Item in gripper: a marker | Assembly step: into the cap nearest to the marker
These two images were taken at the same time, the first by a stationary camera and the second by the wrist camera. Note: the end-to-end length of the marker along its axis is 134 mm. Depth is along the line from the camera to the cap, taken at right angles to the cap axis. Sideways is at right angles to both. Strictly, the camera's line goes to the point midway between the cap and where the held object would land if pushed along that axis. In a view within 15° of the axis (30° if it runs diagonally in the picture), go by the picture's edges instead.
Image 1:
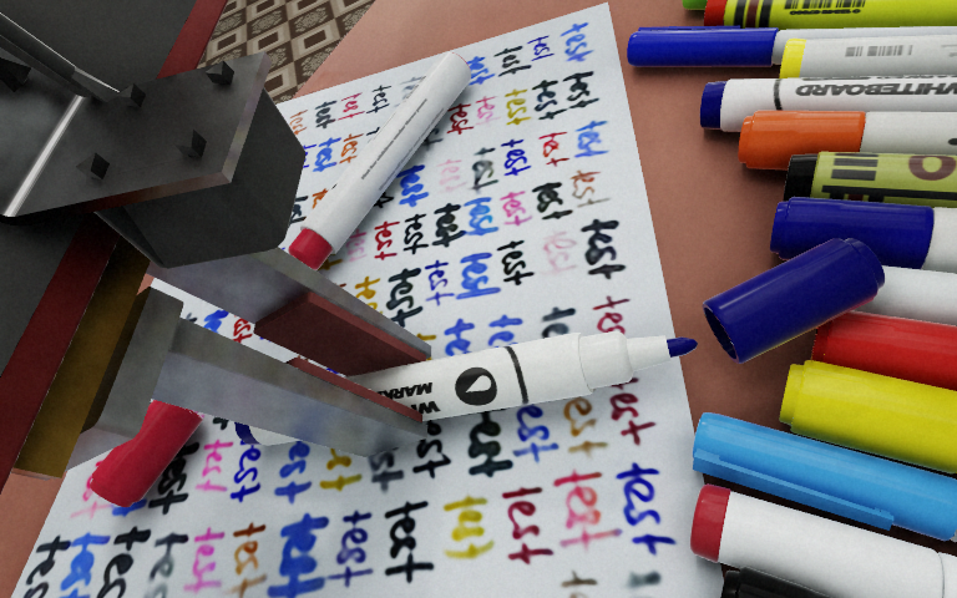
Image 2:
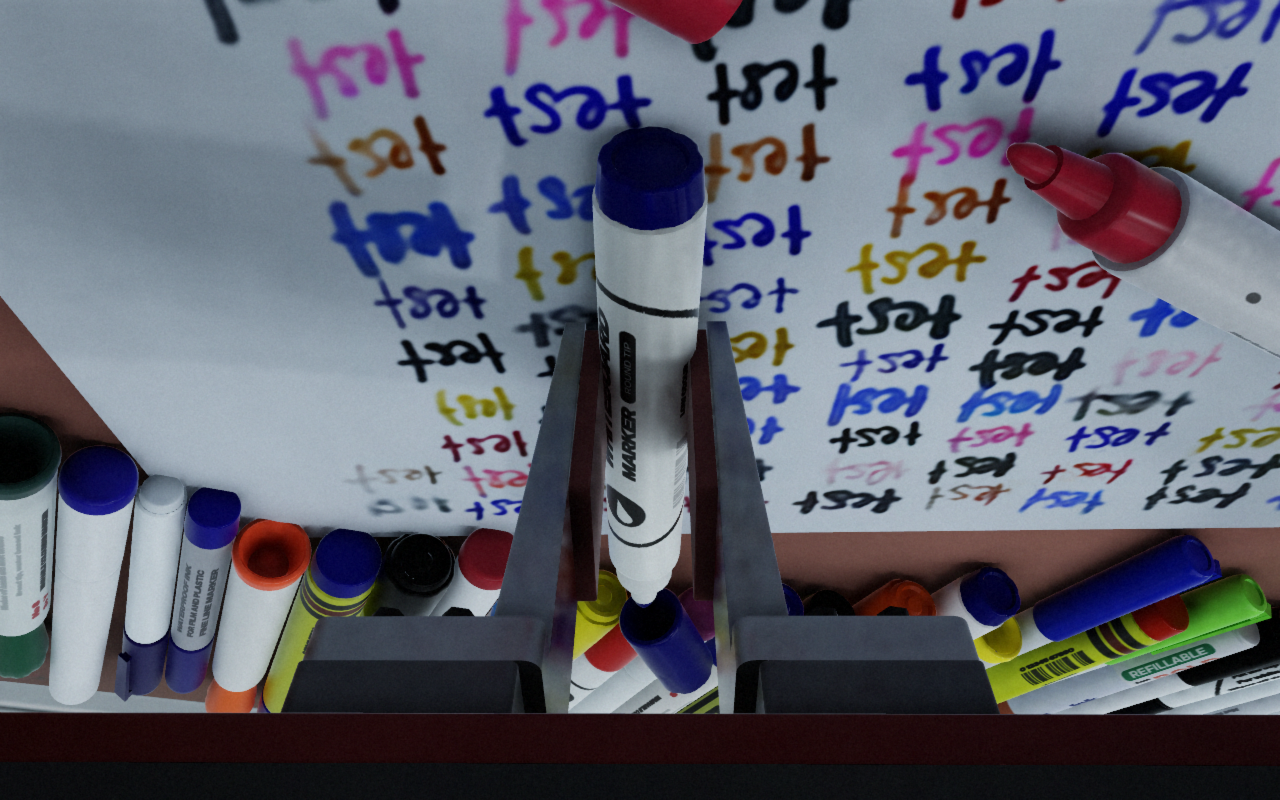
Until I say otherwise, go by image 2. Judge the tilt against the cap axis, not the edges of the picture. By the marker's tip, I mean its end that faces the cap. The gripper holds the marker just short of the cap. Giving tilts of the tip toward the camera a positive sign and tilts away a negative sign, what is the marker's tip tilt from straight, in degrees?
-10°

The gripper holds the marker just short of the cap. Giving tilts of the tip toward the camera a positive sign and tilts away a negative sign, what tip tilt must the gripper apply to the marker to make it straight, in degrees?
+10°

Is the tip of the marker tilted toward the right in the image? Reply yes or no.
no
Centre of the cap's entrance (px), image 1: (720, 333)
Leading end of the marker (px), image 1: (698, 343)
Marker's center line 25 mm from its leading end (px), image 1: (593, 361)
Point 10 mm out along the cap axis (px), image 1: (680, 352)
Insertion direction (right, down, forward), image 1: [0.87, -0.46, -0.16]
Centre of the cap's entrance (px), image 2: (649, 615)
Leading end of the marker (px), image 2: (643, 605)
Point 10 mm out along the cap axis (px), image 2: (637, 596)
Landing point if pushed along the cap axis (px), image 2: (650, 614)
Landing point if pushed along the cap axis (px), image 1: (719, 332)
